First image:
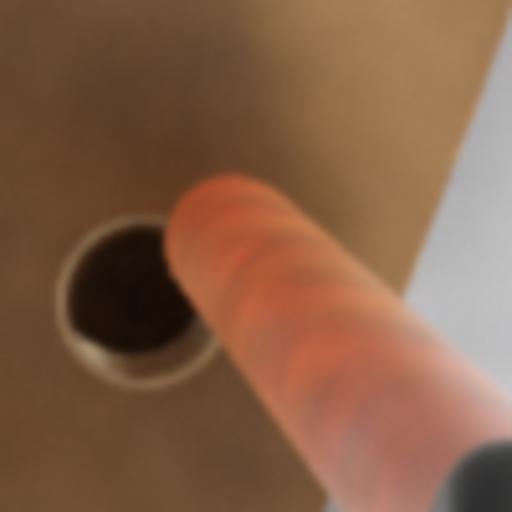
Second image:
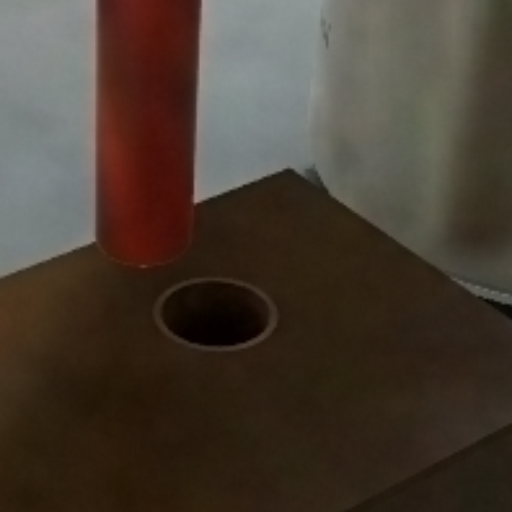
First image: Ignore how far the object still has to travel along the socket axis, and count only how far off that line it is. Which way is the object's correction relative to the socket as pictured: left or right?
Left
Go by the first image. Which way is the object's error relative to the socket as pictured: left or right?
Right
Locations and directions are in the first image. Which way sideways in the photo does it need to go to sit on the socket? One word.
left
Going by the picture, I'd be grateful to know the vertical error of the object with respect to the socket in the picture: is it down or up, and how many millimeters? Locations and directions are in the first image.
Up, 4.8 mm
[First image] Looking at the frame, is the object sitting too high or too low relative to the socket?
Too high
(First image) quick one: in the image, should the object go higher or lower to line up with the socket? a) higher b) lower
b
